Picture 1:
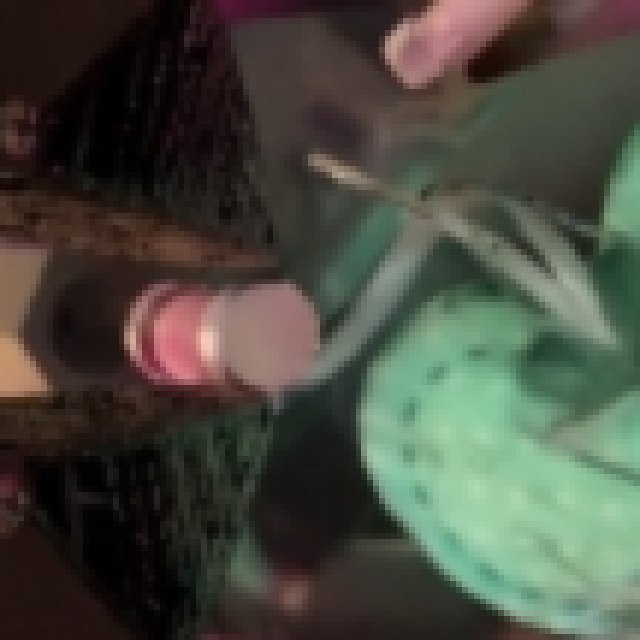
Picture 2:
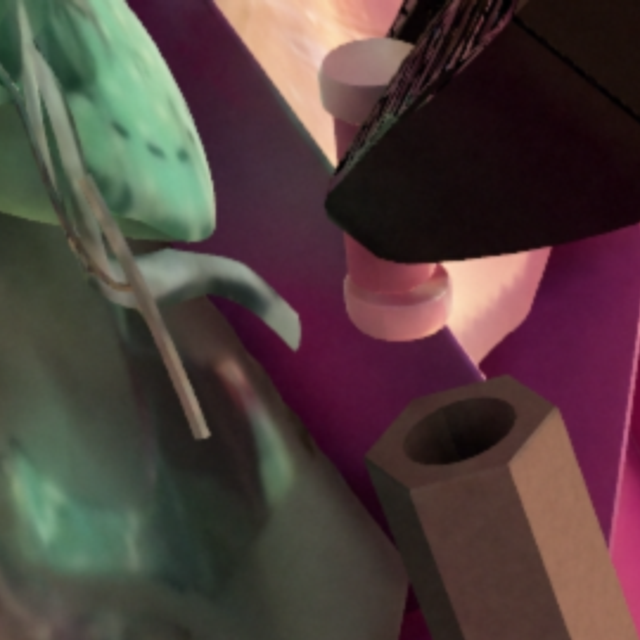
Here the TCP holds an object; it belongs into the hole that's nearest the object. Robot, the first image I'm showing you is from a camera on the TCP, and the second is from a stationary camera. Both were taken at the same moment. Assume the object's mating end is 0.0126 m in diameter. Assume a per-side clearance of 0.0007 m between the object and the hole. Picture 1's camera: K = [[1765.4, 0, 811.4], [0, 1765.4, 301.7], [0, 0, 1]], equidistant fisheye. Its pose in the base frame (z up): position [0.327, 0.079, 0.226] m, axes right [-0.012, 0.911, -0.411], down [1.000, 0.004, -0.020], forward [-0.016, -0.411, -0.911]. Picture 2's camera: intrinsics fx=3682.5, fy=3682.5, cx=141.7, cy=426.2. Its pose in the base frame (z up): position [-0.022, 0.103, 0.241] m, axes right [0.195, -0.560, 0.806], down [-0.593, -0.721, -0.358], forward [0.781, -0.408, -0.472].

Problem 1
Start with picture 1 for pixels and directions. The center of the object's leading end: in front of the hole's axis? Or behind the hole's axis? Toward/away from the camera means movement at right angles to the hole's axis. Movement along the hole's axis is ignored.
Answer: Behind

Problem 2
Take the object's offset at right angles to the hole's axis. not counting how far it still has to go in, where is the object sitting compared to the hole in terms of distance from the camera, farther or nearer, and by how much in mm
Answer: farther, 1.8 mm

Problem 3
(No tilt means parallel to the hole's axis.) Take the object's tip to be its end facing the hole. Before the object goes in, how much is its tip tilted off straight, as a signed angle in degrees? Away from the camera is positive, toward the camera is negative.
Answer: +16°

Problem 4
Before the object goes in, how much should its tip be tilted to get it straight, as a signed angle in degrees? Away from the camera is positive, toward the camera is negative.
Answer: -16°
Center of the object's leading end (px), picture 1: [172, 332]
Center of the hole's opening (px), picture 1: [96, 325]
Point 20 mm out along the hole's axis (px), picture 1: [172, 335]
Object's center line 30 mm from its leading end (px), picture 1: [244, 347]
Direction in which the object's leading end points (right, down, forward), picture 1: [-0.59, -0.04, 0.81]
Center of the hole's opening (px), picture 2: [459, 430]
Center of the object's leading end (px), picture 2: [400, 315]
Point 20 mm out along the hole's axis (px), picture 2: [407, 290]
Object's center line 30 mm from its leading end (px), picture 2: [389, 89]
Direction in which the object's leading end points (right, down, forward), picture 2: [0.08, 0.83, 0.55]
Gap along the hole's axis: 17.1 mm
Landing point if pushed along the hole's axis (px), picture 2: [444, 434]
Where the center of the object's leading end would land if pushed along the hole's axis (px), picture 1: [107, 323]

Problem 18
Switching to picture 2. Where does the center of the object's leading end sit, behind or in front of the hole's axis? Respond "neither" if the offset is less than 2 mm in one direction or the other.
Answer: neither
